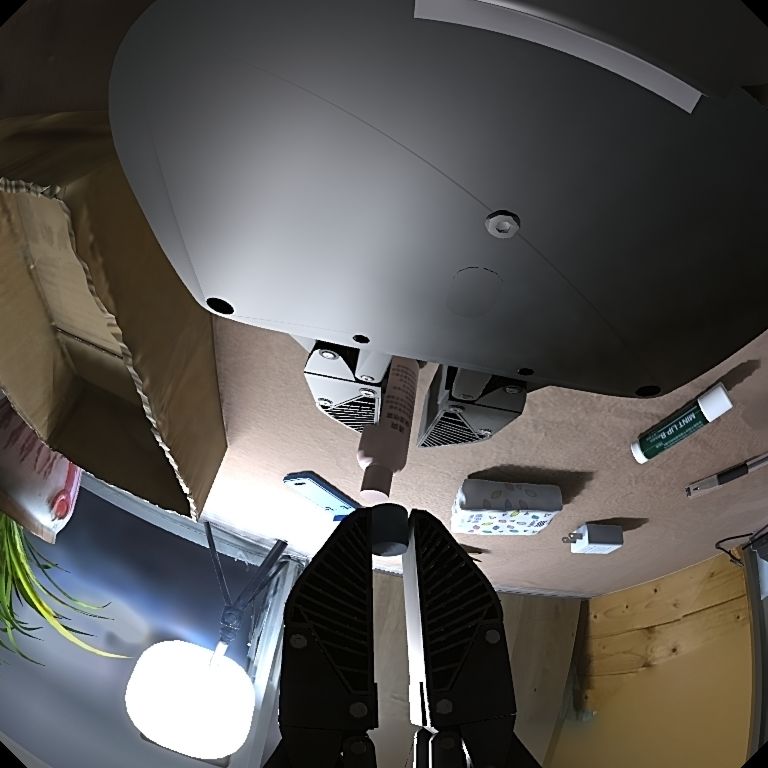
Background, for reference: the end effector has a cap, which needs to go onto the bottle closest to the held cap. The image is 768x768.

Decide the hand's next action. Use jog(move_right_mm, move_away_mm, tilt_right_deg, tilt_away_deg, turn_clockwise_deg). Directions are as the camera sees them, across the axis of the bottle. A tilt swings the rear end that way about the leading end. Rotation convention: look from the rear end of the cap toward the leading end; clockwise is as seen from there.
jog(-5.9, 6.3, -10, 9, 0)
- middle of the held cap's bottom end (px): (387, 512)
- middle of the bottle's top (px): (374, 496)
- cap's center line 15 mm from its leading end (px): (388, 549)
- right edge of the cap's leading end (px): (407, 512)
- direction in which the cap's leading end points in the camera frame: [-0.03, -0.65, 0.76]
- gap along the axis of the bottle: 0.81 cm
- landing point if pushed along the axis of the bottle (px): (390, 492)
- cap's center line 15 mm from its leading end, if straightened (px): (380, 551)
